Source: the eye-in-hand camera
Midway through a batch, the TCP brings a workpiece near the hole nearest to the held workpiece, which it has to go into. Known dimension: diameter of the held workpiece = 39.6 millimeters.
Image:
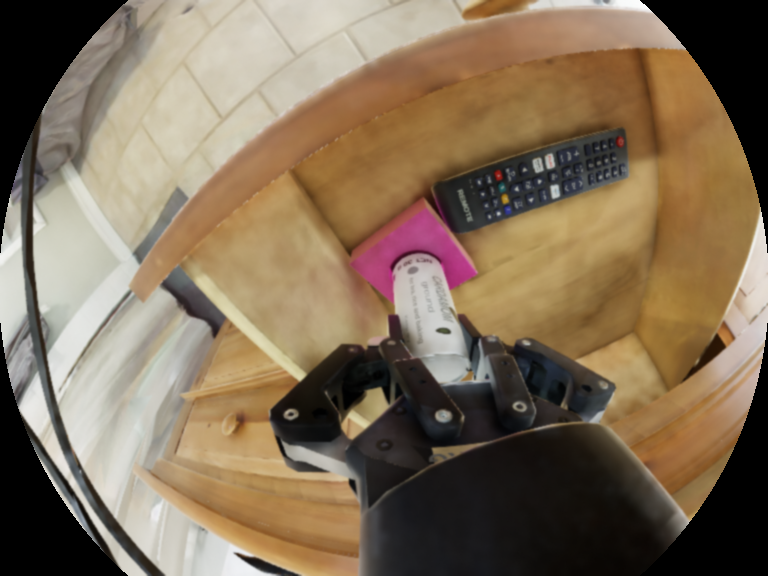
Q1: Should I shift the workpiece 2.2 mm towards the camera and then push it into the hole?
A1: Not yet. That move goes the wrong way. Swing the workpiece's tail end 3° left, pivoting on its leading end. Move the workpiece 2.2 mm away from the camera. Then push it straight in.

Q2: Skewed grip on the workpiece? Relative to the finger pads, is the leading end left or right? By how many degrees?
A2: 1° left
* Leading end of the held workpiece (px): (417, 273)
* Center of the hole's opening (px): (416, 273)
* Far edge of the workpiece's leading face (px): (419, 292)
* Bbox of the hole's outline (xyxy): [388, 250, 444, 294]
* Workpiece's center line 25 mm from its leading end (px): (421, 295)
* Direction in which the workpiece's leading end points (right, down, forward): [-0.03, -0.65, 0.76]
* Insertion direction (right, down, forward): [0.03, -0.64, 0.77]
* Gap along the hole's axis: 2.9 mm
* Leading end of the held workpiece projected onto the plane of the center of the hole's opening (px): (417, 271)
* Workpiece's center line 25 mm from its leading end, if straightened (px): (419, 294)
